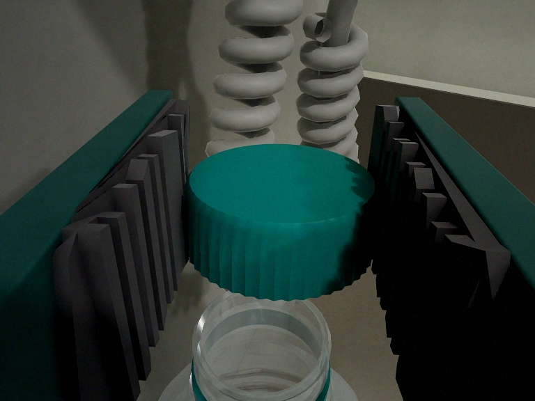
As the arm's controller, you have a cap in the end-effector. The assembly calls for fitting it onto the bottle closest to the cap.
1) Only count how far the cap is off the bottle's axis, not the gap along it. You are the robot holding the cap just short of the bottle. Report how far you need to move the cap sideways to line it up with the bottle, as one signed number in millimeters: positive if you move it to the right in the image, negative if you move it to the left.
-2.4 mm
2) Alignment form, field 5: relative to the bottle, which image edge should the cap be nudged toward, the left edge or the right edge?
Left edge
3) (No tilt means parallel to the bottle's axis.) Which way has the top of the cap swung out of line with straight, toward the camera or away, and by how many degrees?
Away from the camera, 11°
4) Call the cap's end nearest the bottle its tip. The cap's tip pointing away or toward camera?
toward
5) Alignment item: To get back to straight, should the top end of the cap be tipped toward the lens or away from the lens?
The top end should be tipped 11° toward the lens.
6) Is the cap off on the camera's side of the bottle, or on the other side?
the other side
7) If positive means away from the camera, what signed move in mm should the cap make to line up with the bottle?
-2.6 mm
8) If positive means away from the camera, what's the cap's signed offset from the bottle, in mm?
+2.6 mm
